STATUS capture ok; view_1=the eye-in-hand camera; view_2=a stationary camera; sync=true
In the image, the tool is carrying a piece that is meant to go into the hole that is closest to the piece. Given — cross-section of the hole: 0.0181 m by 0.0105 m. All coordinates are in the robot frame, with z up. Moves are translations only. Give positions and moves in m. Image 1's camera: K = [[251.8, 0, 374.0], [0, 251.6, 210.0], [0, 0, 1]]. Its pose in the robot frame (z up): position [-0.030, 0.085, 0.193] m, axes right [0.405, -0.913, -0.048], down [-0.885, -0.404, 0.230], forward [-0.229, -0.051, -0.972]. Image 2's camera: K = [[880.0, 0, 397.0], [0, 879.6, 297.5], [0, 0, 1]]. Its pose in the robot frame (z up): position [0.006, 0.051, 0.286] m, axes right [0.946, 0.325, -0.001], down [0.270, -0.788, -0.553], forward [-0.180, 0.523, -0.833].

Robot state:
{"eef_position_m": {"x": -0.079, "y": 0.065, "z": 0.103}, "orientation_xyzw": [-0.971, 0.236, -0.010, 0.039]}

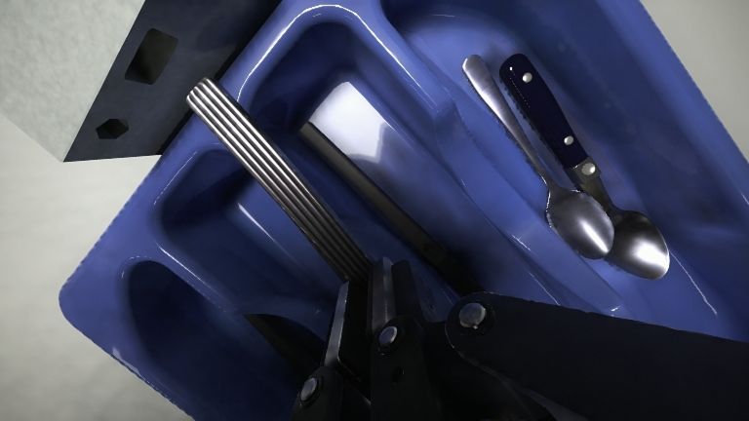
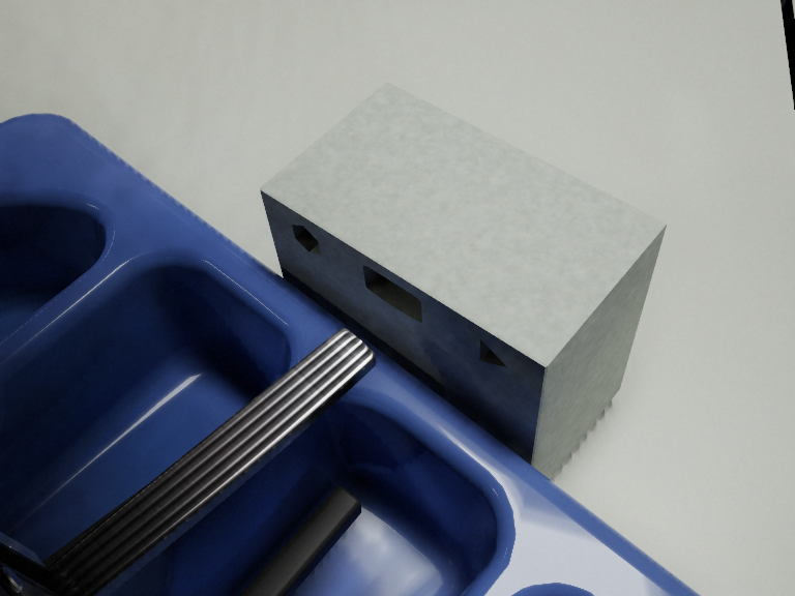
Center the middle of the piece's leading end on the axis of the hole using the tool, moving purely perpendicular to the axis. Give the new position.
{"x": -0.082, "y": 0.066, "z": 0.104}
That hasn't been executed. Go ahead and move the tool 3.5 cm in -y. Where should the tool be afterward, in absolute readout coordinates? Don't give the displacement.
{"x": -0.079, "y": 0.030, "z": 0.103}
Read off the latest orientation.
[-0.971, 0.236, -0.010, 0.039]
